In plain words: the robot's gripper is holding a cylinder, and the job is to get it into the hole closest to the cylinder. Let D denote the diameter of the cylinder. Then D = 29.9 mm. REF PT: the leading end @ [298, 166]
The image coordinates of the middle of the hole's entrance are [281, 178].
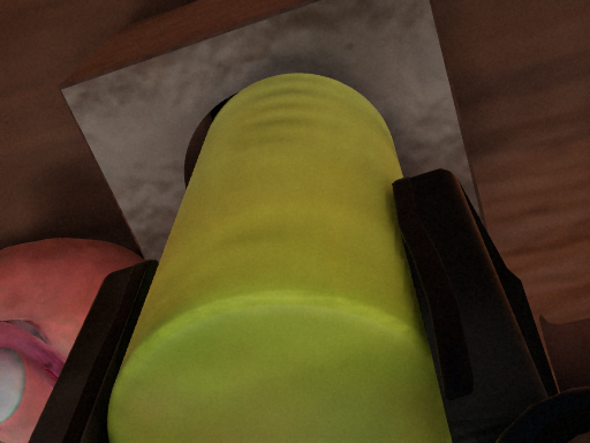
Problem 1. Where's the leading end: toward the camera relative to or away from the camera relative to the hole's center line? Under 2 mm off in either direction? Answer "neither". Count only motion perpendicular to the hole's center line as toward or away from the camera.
toward

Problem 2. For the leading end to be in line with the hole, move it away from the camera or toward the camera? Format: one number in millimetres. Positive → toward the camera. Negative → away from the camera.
-4.4

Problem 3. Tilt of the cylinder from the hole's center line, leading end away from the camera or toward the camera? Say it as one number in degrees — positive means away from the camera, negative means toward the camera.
0
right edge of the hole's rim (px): [378, 184]
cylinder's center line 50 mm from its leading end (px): [290, 382]
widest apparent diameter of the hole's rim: 195 px
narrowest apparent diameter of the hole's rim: 178 px
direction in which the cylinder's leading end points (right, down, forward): [0.02, -0.47, 0.88]
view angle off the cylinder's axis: 23°
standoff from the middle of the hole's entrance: 4.6 mm
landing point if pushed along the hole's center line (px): [299, 155]
